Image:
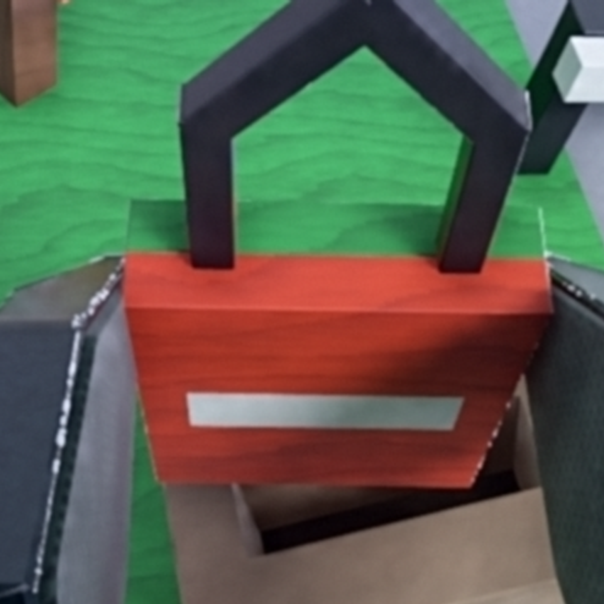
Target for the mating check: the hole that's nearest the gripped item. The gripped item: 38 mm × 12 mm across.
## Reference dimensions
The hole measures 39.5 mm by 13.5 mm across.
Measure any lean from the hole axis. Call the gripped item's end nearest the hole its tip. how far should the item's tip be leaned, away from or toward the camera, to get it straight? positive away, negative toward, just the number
-3.1°

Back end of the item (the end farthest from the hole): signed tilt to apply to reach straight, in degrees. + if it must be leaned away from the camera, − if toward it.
3.1°

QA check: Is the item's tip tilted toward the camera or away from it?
The tip is tilted 3.1° away from the camera.

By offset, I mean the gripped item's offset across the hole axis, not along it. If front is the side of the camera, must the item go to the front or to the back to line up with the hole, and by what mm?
To the front, 2 mm.

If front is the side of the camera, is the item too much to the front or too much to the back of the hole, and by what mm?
Too much to the back, 2 mm.

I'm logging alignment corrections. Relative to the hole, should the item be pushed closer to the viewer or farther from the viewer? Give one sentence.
It should be pushed closer to the viewer.

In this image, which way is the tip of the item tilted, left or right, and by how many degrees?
Left, 10.5 degrees

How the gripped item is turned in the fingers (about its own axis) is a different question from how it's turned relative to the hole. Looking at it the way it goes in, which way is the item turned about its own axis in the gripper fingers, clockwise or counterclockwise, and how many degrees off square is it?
1.5° clockwise

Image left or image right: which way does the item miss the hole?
Image left

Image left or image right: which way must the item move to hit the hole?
Image right

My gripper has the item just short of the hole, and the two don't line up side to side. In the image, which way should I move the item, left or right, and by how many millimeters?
Right, 8 mm

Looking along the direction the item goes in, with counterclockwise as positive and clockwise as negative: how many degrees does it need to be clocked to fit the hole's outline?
11.5°

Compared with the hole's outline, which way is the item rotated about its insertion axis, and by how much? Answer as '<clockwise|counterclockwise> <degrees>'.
clockwise 11.5

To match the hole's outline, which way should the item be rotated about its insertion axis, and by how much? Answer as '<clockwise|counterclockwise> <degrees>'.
counterclockwise 11.5
